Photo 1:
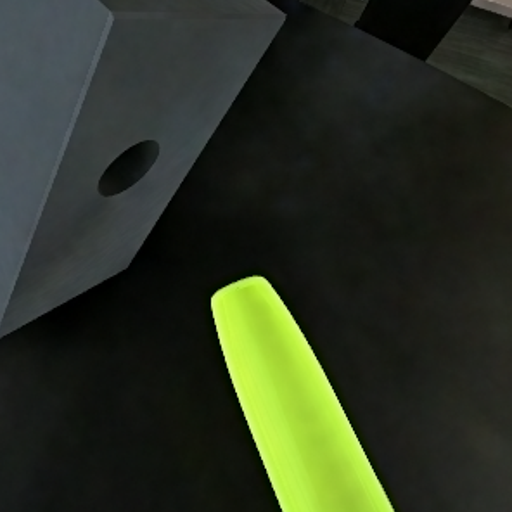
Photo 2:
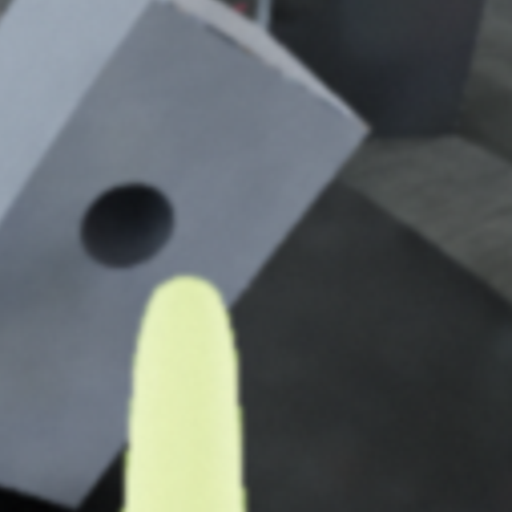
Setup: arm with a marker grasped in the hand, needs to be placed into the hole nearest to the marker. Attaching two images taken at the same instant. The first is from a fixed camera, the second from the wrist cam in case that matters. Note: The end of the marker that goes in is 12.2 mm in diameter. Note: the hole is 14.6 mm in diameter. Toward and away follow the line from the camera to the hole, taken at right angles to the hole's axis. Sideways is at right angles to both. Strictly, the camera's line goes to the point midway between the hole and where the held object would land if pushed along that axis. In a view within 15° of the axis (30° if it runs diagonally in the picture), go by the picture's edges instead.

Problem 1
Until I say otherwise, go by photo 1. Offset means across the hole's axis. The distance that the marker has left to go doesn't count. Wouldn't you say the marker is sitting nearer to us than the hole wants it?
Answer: Yes
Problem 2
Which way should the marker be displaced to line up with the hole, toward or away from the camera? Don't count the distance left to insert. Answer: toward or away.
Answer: away
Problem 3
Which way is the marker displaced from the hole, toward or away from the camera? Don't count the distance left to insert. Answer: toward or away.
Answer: toward
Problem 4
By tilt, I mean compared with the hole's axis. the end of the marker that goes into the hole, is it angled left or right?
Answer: right
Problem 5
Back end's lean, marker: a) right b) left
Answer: b
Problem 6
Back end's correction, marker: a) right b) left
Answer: a
